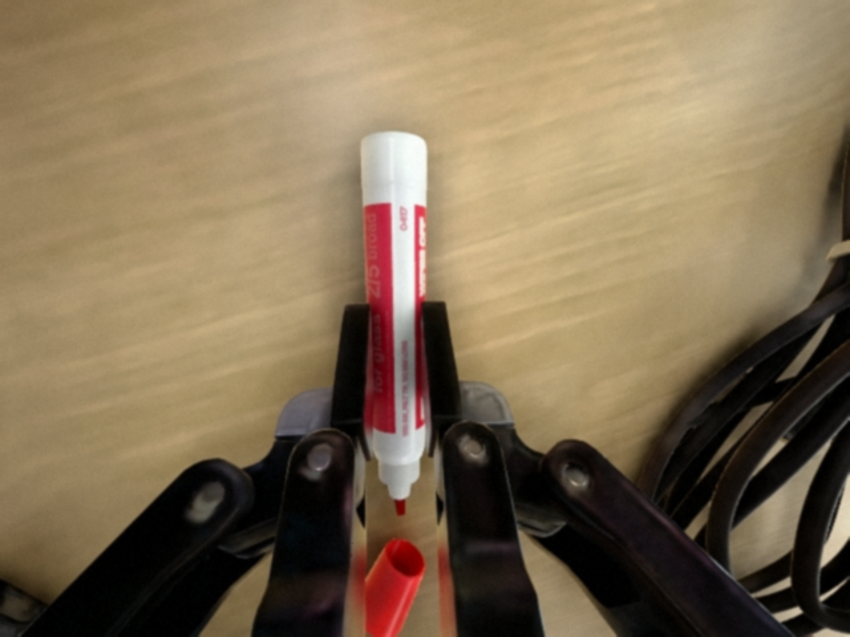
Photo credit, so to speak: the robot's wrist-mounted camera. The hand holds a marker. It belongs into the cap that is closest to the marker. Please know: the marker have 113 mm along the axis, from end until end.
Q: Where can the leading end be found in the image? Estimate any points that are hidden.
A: (400, 512)
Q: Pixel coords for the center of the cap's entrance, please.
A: (405, 557)
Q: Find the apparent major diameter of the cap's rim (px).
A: 42
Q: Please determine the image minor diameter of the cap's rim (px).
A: 29
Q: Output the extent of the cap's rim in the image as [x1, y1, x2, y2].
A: [386, 540, 423, 576]
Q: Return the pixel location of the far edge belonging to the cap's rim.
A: (410, 544)
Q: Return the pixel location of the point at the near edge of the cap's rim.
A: (398, 572)
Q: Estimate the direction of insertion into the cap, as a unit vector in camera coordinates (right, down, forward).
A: [-0.40, 0.91, 0.12]
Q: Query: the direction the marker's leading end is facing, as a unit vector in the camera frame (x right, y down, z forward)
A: [0.01, 0.99, 0.14]
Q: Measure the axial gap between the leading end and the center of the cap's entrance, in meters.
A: 0.0189
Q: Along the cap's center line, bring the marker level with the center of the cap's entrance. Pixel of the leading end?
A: (378, 560)
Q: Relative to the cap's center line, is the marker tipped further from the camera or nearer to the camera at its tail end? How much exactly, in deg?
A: 7.4° nearer
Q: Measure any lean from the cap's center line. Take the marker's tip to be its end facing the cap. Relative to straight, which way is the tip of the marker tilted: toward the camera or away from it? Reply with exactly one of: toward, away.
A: away
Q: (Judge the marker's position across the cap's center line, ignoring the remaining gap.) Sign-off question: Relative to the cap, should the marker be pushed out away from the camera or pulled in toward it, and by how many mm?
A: Out away from the camera, 7.8 mm
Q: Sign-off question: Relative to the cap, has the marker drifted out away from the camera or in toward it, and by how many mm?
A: In toward the camera, 7.8 mm
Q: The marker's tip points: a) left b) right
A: b
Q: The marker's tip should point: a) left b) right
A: a
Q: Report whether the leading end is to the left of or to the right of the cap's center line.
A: left
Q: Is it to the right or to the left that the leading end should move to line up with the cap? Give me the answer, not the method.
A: right
